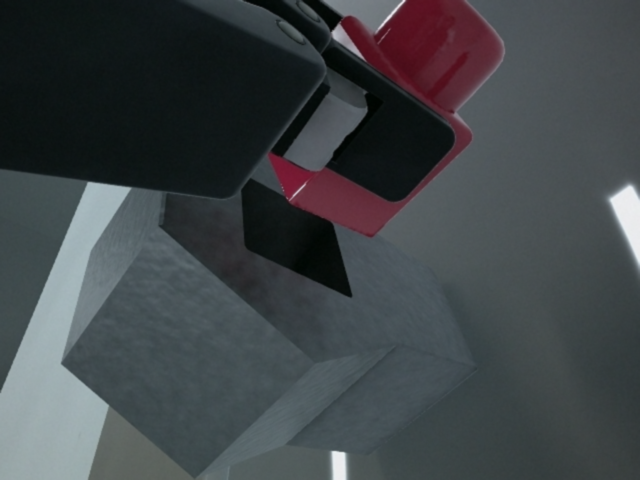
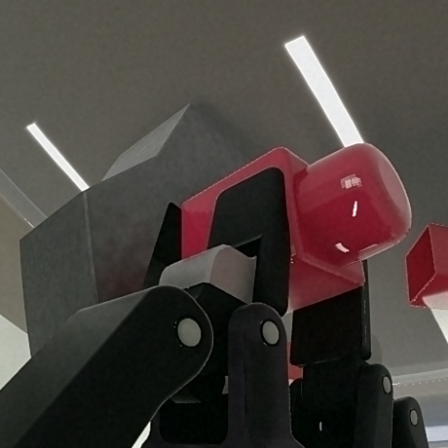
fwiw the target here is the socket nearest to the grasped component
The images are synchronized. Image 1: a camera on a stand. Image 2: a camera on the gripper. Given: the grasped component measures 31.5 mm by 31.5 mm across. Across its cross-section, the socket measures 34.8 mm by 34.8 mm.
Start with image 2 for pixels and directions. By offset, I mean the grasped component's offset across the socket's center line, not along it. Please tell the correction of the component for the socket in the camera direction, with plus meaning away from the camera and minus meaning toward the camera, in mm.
+5.0 mm
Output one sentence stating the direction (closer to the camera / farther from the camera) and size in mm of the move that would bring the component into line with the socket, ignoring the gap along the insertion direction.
Move it 5.0 mm farther from the camera.
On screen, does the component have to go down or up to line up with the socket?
Up
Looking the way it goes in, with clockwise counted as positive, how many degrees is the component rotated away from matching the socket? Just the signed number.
-15
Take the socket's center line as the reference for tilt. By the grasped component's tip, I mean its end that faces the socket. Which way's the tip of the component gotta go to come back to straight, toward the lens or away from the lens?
Away
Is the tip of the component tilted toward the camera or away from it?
toward
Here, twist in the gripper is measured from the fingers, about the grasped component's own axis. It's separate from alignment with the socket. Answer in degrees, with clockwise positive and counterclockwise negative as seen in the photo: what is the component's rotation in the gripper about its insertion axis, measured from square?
-11°
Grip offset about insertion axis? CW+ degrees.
-11°
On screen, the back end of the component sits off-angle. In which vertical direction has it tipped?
Up
